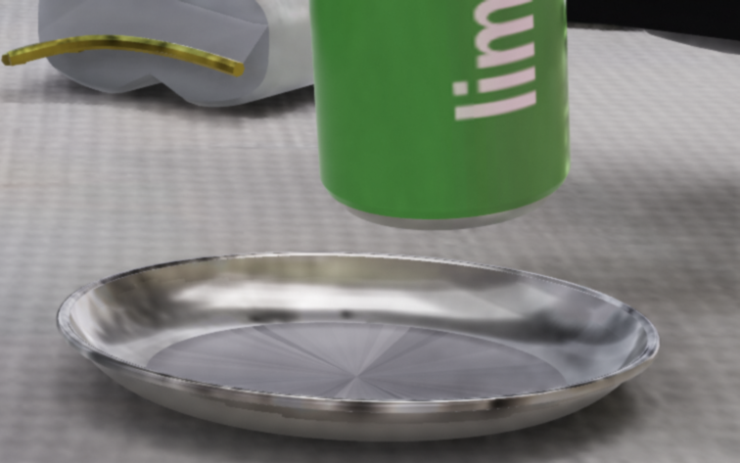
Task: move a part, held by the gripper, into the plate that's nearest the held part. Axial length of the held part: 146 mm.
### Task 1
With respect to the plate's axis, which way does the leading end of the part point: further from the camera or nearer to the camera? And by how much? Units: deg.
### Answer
further, 9°

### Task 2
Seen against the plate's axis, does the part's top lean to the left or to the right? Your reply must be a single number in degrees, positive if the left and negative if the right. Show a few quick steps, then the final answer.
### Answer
Leading end at (446, 192)
30 mm back along its center line: (440, 67)
If it were straight, that would be at (452, 62)
The difference has a component of 12.4 px to the left
At about 4.46 px/mm, that's 12.4 / 4.46 = 2.8 mm
Its top leans asin(2.8 / 30) = 5° that way, so its leading end points to the right
So: 5

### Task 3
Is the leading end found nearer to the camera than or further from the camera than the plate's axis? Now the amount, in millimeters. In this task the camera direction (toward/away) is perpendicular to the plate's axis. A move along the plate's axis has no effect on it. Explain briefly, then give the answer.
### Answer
Leading end at (446, 192), plate at (358, 319)
Gap along the axis ≈ 27.8 mm
Pushed straight in, it lands at (440, 311)
Its miss has a component of 11.9 px further from the camera
Scale that way ≈ 1.07 px/mm
Offset = 11.9 / 1.07 = 11.1 mm
So: further, 11.1 mm

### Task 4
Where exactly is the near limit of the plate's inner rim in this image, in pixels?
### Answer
(350, 397)

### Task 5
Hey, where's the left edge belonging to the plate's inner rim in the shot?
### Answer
(70, 305)

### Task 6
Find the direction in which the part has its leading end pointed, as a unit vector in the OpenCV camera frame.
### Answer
[0.05, 0.93, 0.36]

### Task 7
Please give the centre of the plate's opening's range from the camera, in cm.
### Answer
64.6 cm

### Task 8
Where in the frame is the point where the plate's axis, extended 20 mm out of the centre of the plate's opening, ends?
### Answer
(362, 233)

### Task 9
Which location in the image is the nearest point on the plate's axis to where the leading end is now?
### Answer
(363, 198)
